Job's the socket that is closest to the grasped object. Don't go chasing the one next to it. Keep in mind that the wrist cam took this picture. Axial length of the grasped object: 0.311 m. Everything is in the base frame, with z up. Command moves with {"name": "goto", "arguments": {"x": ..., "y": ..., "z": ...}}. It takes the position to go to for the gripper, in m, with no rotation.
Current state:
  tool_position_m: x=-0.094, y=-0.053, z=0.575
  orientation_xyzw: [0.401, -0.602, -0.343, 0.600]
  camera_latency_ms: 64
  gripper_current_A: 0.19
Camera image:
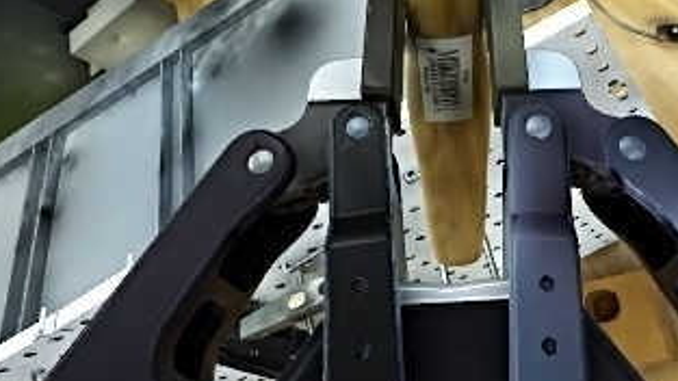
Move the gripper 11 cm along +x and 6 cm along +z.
{"name": "goto", "arguments": {"x": 0.016, "y": -0.053, "z": 0.635}}
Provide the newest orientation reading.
[0.401, -0.602, -0.343, 0.600]
